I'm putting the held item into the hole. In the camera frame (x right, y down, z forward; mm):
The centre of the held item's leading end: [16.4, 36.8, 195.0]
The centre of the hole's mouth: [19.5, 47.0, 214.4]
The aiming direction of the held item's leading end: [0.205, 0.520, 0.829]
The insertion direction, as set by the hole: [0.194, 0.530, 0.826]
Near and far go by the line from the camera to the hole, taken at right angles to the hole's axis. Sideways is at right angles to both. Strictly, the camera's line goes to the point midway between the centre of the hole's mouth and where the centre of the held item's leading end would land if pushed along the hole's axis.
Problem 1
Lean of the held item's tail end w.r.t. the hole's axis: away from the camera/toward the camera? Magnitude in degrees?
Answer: 0°
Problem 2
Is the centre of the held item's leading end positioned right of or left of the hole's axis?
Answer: Right
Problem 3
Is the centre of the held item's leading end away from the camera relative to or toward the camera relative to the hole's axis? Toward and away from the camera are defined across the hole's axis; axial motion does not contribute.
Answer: Toward
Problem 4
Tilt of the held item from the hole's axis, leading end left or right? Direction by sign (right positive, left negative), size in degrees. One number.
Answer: +1
